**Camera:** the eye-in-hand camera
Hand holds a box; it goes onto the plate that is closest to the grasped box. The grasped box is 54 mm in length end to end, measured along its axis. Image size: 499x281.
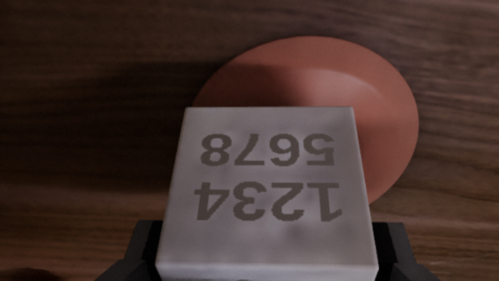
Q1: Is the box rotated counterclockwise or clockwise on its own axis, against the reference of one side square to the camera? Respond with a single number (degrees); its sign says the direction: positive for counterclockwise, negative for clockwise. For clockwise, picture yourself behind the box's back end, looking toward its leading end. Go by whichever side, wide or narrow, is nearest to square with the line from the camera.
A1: 1
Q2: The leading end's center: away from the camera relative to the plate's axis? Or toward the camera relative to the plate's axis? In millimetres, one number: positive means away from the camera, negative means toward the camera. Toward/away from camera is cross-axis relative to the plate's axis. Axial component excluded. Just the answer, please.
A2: -18
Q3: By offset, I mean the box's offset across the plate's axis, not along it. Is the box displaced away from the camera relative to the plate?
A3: No
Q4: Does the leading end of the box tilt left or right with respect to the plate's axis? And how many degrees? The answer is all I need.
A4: right, 4 degrees
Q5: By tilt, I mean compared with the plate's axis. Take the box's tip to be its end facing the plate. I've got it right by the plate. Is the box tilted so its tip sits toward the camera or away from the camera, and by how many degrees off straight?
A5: Tip toward the camera, 12°
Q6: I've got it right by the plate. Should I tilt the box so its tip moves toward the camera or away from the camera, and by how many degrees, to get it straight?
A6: Tip away from the camera, 12°
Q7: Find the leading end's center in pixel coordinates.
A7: (269, 158)
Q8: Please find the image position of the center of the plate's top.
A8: (303, 159)
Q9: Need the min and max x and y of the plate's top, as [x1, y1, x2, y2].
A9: [235, 100, 372, 208]
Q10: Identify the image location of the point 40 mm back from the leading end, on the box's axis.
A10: (267, 263)
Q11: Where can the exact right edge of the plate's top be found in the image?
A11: (373, 151)
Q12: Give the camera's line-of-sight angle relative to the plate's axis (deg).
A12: 39 degrees
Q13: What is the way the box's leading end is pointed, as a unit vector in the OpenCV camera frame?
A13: [0.04, -0.75, 0.66]
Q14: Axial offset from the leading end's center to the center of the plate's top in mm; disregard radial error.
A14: 19 mm
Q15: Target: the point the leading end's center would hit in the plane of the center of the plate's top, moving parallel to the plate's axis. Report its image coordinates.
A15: (267, 127)
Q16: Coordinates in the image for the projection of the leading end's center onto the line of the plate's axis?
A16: (308, 191)
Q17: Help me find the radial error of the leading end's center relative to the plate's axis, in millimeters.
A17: 22 mm
